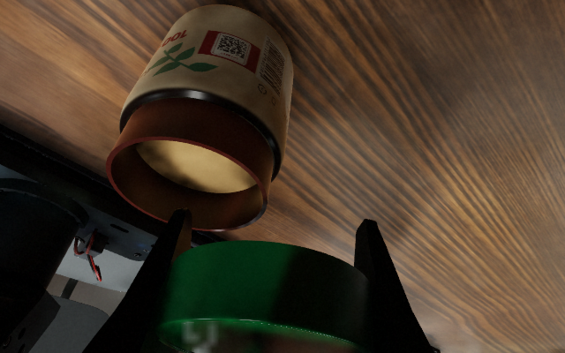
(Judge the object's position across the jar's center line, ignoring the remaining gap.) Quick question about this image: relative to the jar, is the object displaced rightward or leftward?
It's displaced rightward.
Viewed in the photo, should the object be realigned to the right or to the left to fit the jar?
Left
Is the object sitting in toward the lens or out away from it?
out
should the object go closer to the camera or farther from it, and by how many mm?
closer to the camera, 5 mm
